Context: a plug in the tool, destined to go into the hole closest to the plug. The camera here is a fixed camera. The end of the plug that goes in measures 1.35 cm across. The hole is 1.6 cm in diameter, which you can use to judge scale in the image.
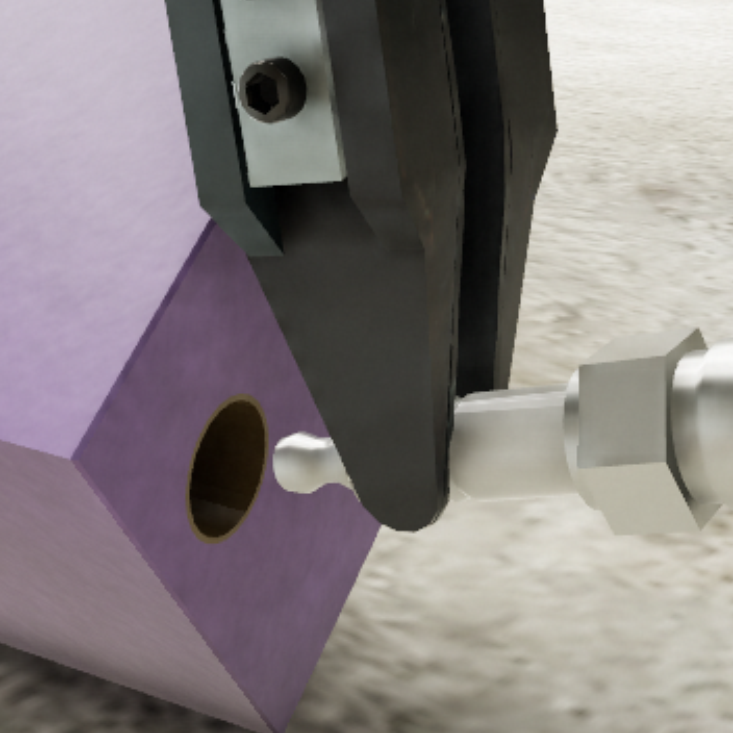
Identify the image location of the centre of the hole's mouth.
[228, 469]
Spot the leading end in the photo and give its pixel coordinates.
[288, 463]
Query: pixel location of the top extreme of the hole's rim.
[247, 400]
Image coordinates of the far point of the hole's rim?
[260, 477]
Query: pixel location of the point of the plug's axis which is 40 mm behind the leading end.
[656, 431]
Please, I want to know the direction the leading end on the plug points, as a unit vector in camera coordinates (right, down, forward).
[-0.84, 0.09, 0.53]
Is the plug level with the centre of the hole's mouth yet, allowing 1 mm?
no
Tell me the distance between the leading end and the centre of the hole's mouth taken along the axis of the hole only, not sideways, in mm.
14 mm
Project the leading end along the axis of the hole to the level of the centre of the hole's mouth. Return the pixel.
[177, 434]
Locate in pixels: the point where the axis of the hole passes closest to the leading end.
[334, 497]
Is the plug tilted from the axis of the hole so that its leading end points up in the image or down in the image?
down
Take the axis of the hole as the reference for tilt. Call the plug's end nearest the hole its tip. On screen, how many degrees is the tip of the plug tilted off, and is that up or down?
16°, down
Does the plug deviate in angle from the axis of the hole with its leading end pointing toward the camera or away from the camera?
away
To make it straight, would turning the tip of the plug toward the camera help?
Yes
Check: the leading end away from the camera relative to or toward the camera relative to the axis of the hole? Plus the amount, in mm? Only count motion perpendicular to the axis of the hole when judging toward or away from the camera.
toward, 13 mm
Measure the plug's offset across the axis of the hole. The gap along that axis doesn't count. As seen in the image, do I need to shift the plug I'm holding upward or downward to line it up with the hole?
downward
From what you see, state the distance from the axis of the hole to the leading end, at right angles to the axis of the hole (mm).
13 mm
